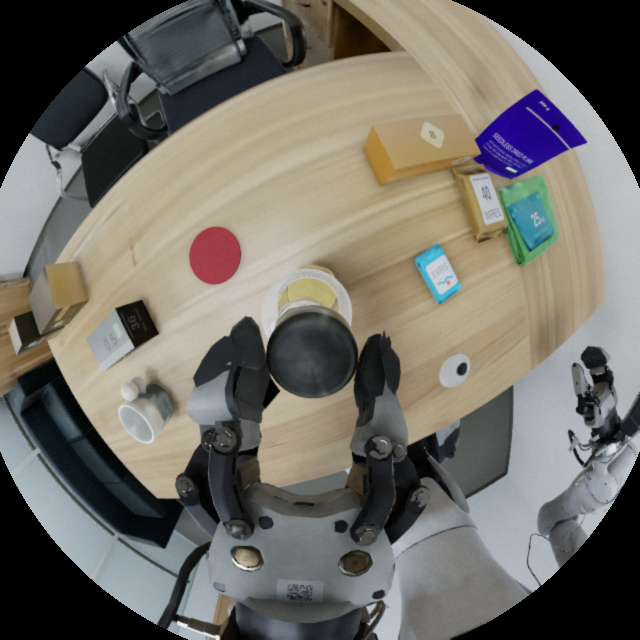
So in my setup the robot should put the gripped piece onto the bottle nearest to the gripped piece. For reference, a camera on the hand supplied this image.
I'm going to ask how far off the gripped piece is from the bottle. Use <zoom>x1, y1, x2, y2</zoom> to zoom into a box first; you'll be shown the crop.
<zoom>250, 270, 410, 430</zoom>
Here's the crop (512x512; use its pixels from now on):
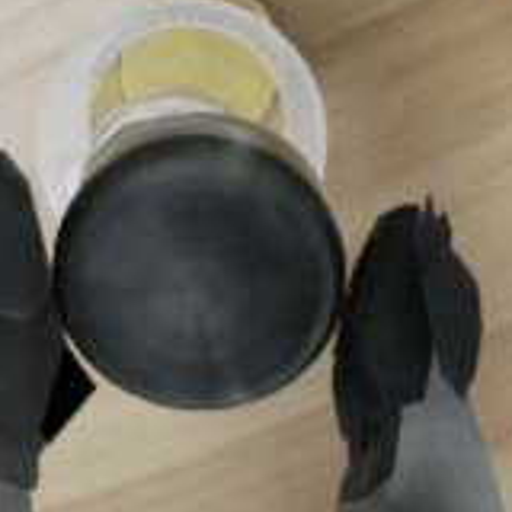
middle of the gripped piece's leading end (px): [202, 241]
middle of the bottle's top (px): [171, 211]
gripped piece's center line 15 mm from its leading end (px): [198, 280]
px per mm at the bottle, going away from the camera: 5.3
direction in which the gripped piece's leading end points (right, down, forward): [0.01, -0.26, 0.97]
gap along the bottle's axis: 18.3 mm
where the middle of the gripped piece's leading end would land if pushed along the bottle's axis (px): [204, 205]
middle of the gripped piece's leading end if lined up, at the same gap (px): [164, 247]

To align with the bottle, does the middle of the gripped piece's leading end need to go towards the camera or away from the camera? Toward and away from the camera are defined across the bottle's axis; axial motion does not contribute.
away
